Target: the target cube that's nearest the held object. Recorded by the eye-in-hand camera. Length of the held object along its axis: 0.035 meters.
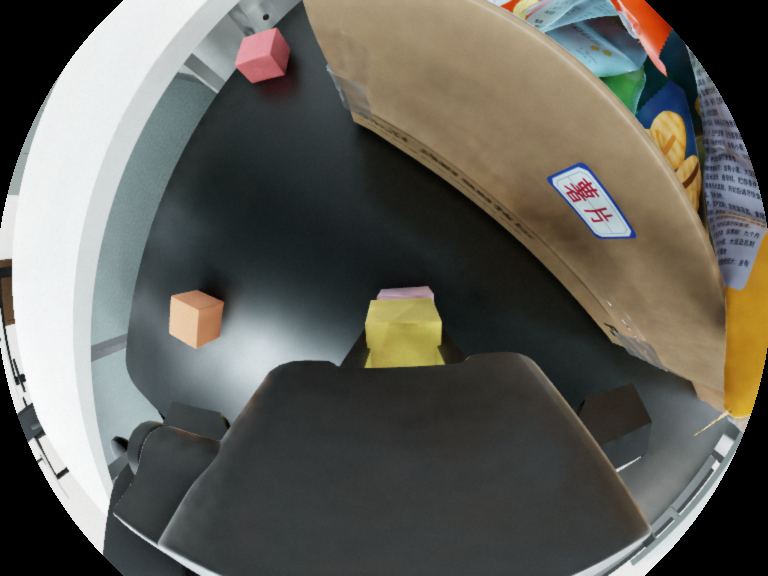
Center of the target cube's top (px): [407, 323]
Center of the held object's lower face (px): [402, 326]
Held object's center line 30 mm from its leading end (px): [403, 350]
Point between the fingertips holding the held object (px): [400, 327]
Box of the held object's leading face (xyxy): [370, 297, 431, 352]
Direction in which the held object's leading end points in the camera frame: [0.04, -0.27, 0.96]
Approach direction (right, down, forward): [0.07, -0.13, 0.99]
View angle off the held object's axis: 24°
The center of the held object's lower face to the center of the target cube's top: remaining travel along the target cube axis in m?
Unclear when looking along the axis: roughly 0.000 to 0.012 m. A look from the side would settle it.
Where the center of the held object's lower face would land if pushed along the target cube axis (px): [402, 323]
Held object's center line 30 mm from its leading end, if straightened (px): [402, 342]
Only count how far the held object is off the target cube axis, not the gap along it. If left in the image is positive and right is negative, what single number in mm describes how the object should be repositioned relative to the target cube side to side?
-3 mm
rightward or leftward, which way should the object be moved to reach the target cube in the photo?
rightward
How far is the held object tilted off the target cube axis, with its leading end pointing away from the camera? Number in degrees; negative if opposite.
-8
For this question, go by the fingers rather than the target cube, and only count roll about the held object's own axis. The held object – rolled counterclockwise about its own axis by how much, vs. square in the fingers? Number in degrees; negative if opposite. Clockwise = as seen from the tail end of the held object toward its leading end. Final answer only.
0
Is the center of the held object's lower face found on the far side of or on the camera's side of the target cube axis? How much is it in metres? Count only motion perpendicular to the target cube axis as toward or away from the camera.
0.000 m
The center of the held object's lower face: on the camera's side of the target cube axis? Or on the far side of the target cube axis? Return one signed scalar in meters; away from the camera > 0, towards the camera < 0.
0.000
